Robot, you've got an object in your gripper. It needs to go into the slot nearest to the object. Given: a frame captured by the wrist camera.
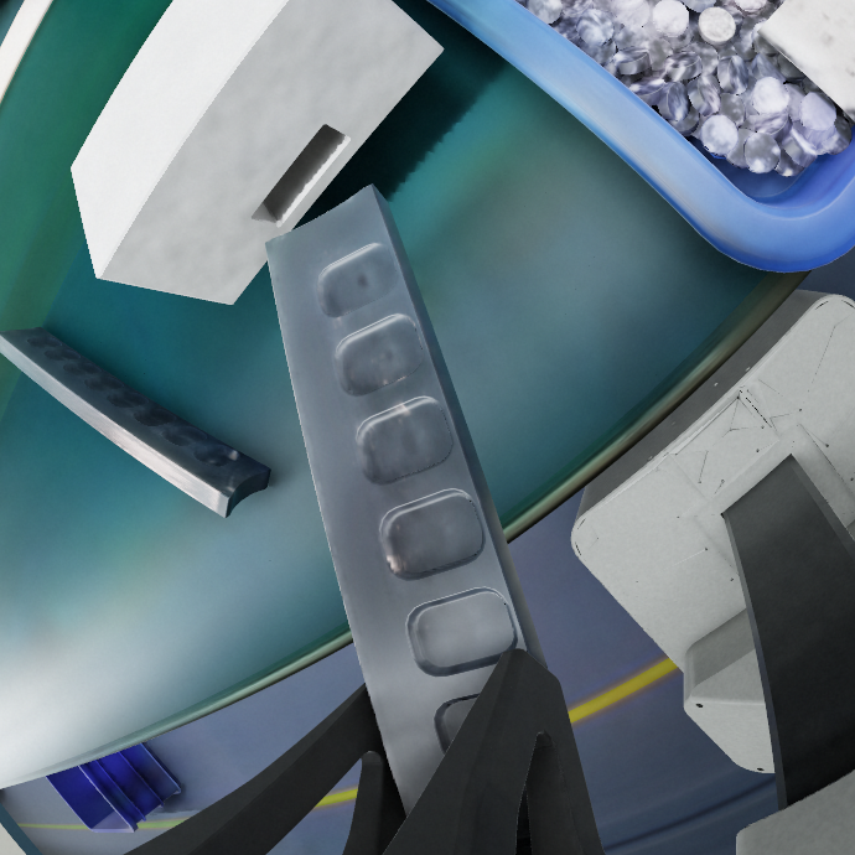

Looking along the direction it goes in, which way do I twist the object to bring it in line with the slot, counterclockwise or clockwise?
Twist it 15° counterclockwise.

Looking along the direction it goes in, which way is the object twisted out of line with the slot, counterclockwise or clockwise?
It's twisted 15° clockwise out of line.

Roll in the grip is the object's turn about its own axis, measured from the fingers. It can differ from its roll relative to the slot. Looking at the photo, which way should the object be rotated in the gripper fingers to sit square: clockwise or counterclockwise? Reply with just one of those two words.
counterclockwise

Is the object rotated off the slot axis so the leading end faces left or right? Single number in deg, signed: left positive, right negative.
-15

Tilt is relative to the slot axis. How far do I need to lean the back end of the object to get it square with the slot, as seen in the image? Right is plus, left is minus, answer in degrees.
15°

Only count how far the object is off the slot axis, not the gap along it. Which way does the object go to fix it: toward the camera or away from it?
Away from the camera, 2.6 mm.

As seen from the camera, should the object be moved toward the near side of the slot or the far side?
far
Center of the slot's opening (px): (300, 178)
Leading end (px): (325, 221)
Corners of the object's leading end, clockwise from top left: (263, 241), (372, 181), (388, 202), (283, 258)
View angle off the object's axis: 51°
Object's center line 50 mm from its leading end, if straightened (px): (427, 367)
